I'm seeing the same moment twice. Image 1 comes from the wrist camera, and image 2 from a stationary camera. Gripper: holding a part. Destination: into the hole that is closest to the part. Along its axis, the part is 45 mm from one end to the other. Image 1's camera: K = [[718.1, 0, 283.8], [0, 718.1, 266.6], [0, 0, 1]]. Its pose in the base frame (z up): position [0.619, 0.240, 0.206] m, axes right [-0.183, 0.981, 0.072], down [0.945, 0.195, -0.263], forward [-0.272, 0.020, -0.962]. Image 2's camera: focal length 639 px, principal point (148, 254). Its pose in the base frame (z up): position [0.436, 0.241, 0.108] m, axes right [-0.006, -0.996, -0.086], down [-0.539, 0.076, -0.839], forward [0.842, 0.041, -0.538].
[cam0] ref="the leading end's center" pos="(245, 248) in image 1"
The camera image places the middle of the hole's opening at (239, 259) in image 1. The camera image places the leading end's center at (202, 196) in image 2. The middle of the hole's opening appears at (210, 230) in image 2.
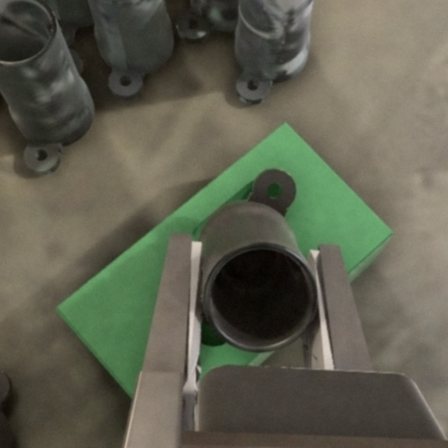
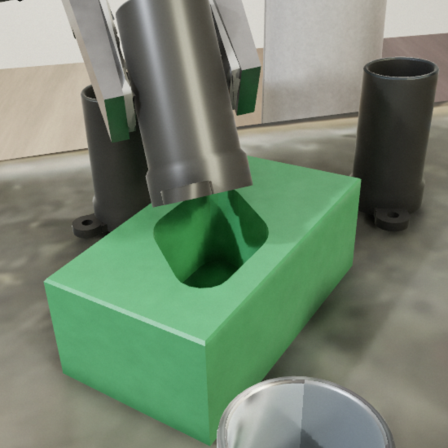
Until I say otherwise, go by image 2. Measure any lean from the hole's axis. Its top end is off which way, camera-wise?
Away from the camera.
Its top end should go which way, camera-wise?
Toward the camera.
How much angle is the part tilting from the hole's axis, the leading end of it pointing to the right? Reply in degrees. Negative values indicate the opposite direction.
+10
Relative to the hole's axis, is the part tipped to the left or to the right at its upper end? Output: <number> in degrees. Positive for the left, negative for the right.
+10
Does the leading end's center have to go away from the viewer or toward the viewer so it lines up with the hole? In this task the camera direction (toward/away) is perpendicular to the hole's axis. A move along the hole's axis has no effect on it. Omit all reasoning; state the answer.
away
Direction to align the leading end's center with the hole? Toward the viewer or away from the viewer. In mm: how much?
0.6 mm away
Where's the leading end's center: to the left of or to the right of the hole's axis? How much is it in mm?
1.5 mm left
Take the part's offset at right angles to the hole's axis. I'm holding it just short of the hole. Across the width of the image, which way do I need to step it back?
To the right.
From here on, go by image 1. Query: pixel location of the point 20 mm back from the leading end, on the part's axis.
(251, 267)
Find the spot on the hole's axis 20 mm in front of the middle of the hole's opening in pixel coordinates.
(240, 235)
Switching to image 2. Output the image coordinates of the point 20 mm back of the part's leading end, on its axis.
(184, 111)
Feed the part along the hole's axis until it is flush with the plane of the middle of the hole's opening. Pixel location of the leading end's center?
(203, 232)
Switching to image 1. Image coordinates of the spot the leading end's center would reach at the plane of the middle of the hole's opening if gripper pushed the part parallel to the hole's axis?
(245, 258)
